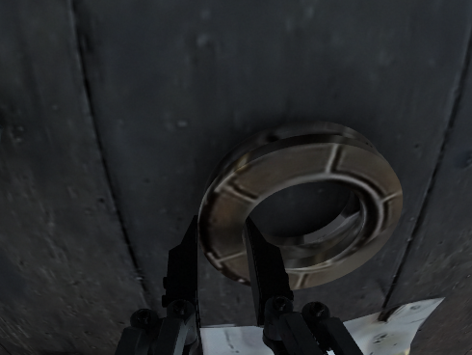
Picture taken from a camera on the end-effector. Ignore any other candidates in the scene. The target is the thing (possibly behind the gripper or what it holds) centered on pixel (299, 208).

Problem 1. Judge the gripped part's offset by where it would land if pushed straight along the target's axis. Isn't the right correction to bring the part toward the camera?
No

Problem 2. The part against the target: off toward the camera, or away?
toward the camera

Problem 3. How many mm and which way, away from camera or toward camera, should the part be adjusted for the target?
5.8 mm away from the camera.
